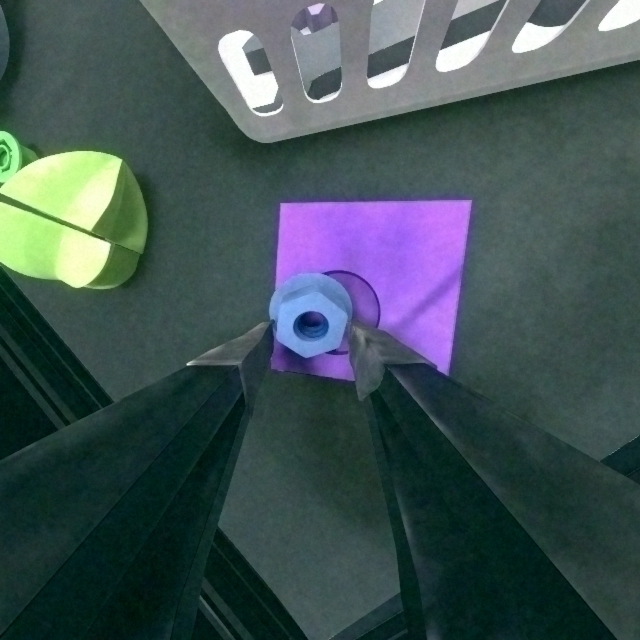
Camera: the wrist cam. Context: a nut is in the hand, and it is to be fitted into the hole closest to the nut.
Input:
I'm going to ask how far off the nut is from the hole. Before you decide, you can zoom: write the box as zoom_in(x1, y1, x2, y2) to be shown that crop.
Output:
zoom_in(220, 210, 430, 420)
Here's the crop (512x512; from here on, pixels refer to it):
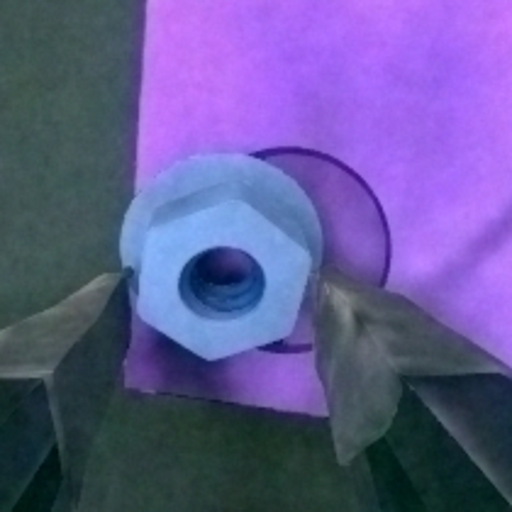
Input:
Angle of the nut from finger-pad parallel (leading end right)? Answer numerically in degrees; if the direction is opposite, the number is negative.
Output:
+1
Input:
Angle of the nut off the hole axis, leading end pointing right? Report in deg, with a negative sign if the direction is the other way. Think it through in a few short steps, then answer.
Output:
Leading end at (222, 251)
10 mm back along its center line: (222, 279)
If it were straight, that would be at (207, 253)
The difference has a component of 13.1 px right
At about 6.5 px/mm, that's 13.1 / 6.5 = 2.0 mm
Its tail end leans asin(2.0 / 10) = 12° that way, so its leading end points left
Final answer: -12
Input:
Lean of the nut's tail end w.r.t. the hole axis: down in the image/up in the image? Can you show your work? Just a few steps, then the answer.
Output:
Leading end at (222, 251)
10 mm back along its center line: (222, 279)
If it were straight, that would be at (207, 253)
The difference has a component of 26.6 px down in the image
At about 6.67 px/mm, that's 26.6 / 6.67 = 4.0 mm
Its tail end leans asin(4.0 / 10) = 24° that way, so its leading end points up in the image
Final answer: down
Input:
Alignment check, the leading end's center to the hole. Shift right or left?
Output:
right
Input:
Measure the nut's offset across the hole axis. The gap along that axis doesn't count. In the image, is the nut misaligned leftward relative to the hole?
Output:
Yes
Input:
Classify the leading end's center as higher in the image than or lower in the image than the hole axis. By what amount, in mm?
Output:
higher, 0.2 mm
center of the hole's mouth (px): (283, 251)
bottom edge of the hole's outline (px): (283, 353)
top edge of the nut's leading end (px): (222, 151)
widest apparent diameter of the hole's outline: 208 px
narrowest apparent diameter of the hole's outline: 206 px
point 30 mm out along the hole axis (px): (262, 257)
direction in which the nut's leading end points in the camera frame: [-0.04, -0.45, 0.89]
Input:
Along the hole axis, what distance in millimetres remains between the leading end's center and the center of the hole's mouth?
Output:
Unclear from nearly end-on: probably 3 to 14 mm. A look from the side would settle it.
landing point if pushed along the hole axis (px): (233, 250)
